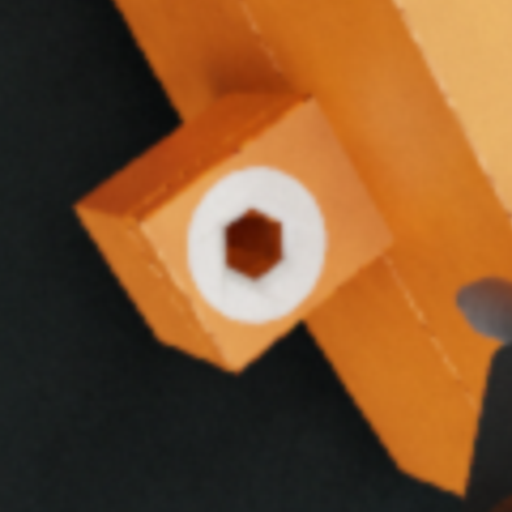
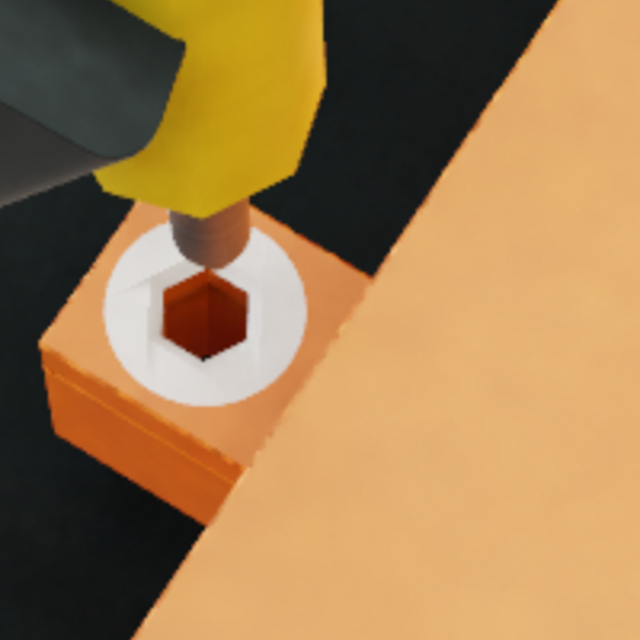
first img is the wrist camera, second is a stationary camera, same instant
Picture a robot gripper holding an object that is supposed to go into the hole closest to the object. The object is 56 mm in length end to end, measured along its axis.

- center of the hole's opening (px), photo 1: (257, 245)
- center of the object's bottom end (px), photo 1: (466, 297)
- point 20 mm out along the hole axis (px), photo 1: (355, 267)
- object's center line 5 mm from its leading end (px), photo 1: (497, 308)
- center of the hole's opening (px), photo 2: (204, 309)
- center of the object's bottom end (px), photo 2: (215, 254)
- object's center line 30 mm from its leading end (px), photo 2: (183, 37)
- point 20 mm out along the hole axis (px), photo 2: (204, 205)
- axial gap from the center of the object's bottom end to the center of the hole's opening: 27.7 mm
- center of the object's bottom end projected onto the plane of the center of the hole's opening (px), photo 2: (214, 394)
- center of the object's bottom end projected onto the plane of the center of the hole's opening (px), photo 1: (314, 263)
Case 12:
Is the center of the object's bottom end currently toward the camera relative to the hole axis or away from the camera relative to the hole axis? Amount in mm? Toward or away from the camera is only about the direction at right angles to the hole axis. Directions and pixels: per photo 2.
toward, 6.6 mm
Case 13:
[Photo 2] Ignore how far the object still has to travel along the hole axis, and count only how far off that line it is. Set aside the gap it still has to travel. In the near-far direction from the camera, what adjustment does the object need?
Move it farther from the camera.
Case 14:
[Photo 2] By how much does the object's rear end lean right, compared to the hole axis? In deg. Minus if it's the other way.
-3
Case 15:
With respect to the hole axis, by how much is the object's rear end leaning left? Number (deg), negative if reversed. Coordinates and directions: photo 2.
+3
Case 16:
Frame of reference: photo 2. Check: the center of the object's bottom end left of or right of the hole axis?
right
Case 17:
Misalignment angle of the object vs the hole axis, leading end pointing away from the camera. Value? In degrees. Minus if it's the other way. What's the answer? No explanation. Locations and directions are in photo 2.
-1
